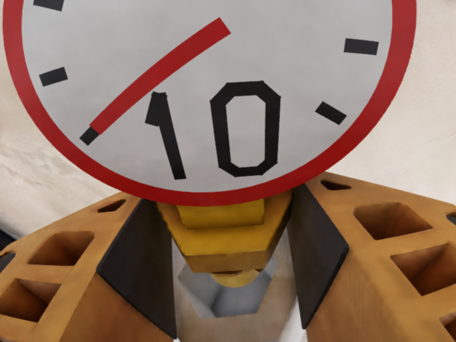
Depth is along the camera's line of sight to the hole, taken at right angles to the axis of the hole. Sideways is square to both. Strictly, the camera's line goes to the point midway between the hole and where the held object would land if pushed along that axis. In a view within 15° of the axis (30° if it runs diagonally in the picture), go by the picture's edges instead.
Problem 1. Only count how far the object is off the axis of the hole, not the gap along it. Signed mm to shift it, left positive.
3 mm
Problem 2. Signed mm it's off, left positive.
-3 mm
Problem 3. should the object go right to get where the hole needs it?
no
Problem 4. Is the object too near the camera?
Yes
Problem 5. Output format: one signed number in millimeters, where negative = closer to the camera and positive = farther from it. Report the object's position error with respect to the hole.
-3
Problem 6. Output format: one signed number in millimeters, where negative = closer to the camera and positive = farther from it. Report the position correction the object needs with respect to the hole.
3
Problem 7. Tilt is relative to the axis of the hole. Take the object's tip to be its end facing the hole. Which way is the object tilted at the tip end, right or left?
Left
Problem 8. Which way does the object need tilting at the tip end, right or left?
Right
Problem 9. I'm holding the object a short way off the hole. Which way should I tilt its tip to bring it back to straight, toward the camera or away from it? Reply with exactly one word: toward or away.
toward
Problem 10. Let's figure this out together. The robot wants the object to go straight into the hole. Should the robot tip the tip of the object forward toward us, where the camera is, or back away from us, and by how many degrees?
Forward toward us, 6 degrees.
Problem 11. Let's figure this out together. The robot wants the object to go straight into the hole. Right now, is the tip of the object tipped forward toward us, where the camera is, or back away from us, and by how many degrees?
Back away from us, 6 degrees.
